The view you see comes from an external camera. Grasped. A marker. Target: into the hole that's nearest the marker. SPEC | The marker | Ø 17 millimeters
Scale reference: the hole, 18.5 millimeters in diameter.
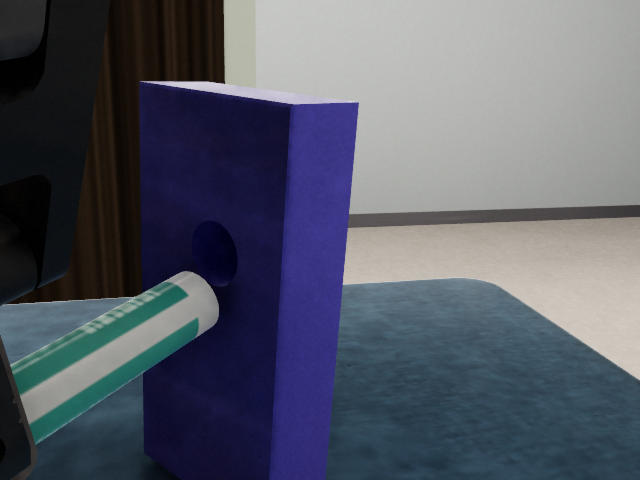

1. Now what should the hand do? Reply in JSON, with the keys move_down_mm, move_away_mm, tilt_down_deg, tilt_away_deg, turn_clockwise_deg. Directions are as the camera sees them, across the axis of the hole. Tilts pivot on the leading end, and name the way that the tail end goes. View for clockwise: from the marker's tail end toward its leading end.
{"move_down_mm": -10.6, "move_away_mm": -4.6, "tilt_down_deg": -10, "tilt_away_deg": 1, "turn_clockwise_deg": 0}
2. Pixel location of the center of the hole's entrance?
(213, 253)
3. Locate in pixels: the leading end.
(196, 299)
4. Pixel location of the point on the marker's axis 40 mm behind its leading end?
(69, 375)
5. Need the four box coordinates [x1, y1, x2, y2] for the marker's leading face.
[173, 270, 219, 327]
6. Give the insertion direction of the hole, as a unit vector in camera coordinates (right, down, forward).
[0.62, -0.19, 0.76]
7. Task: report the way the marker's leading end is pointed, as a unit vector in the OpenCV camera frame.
[0.55, -0.35, 0.76]
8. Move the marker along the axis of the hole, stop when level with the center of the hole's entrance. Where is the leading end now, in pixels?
(214, 293)
